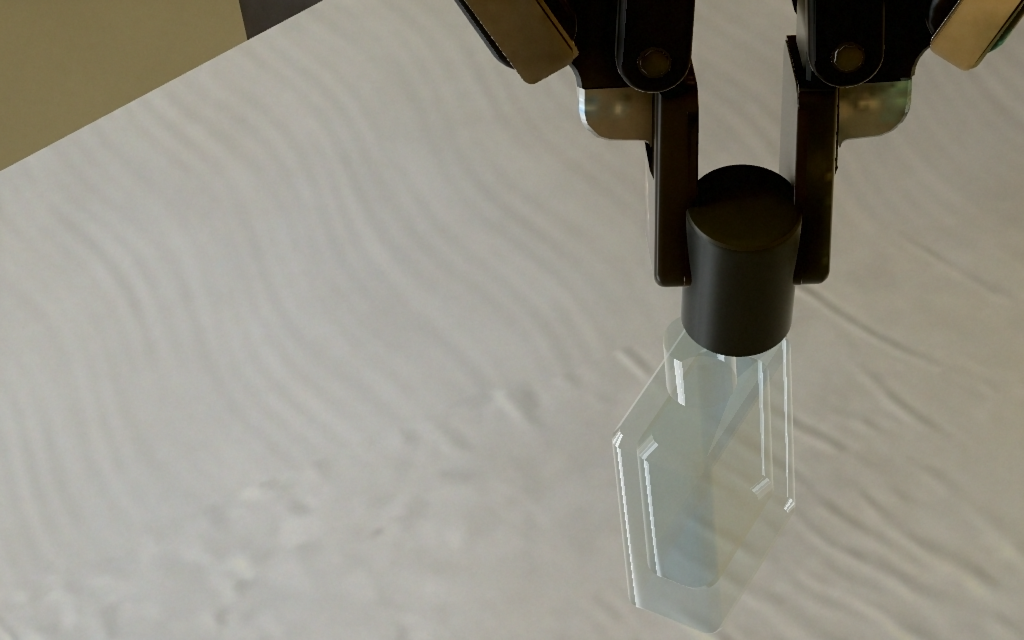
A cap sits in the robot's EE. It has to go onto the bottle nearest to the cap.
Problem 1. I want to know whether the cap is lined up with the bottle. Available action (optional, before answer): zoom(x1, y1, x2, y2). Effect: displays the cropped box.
zoom(570, 110, 880, 420)
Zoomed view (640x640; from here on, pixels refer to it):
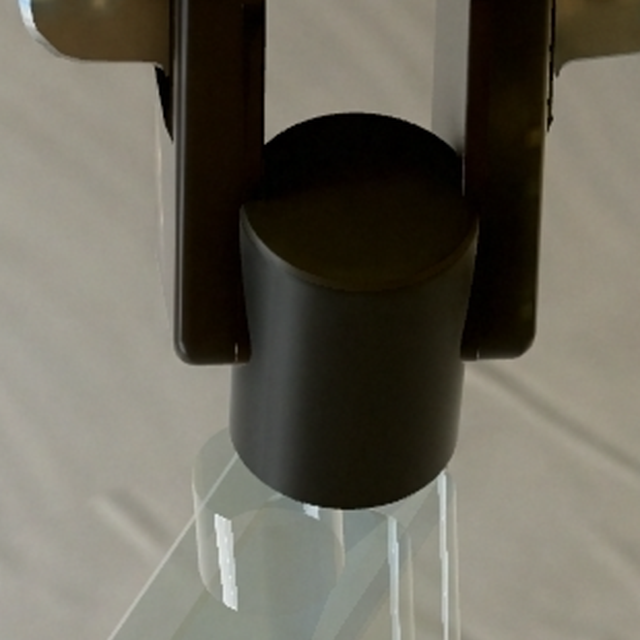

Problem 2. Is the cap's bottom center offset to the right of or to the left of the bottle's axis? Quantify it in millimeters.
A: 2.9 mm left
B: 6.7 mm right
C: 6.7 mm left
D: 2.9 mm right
B

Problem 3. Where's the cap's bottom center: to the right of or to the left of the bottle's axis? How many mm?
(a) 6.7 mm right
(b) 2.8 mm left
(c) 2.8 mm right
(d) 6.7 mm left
a

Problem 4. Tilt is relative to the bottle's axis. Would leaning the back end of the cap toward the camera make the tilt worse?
Yes

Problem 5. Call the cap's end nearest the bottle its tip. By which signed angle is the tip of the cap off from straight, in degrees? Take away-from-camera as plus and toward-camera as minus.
+2°

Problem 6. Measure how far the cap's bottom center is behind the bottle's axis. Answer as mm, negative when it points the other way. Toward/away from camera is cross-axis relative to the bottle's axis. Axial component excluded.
-1.1

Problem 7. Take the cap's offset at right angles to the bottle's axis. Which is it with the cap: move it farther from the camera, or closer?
Move it farther from the camera, 1.1 mm.

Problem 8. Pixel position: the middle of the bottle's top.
[265, 471]

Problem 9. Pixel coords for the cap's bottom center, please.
[343, 421]

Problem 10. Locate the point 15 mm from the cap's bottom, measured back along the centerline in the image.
[352, 300]

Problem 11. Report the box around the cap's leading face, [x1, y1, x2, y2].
[228, 335, 459, 509]

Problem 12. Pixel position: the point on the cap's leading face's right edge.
[459, 420]

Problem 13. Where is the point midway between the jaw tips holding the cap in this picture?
[342, 308]

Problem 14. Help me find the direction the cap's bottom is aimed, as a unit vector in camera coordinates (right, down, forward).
[0.02, 0.65, 0.76]

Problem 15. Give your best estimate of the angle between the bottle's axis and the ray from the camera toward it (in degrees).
43

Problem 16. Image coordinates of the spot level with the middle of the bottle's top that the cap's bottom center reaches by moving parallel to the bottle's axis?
[346, 475]
